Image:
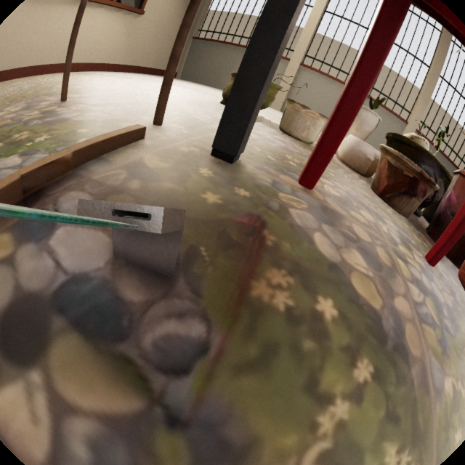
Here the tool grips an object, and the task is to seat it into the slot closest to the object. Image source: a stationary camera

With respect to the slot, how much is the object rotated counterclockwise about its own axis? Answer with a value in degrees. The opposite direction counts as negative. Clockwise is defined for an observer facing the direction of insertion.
-2
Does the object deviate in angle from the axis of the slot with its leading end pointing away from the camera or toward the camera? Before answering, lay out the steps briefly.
If it were straight, the object would be seen about 33° from end-on
It's seen about 31° from end-on
Its rear end leans 33 - 31 = 2° toward the camera, so its leading end points away from the camera
Answer: away
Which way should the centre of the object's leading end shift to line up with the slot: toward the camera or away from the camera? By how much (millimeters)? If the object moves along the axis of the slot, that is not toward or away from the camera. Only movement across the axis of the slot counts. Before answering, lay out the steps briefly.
Leading end at [124, 225], slot at [130, 214]
Gap along the axis ≈ 3.0 mm
Pushed straight in, it lands at [128, 224]
Its miss has a component of 2.7 px away from the camera
Scale that way ≈ 2.09 px/mm
Offset = 2.7 / 2.09 = 1.3 mm
Answer: toward, 1.3 mm
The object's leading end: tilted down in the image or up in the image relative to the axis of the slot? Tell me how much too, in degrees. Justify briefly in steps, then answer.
Leading end at [124, 225]
30 mm back along its center line: [70, 217]
If it were straight, that would be at [67, 229]
The difference has a component of 11.7 px up in the image
At about 3.82 px/mm, that's 11.7 / 3.82 = 3.1 mm
Its rear end leans asin(3.1 / 30) = 6° that way, so its leading end points down in the image
Answer: down, 6°
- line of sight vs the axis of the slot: 31°
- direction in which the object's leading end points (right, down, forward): [0.03, 0.04, 1.00]
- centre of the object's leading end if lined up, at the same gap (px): [126, 214]
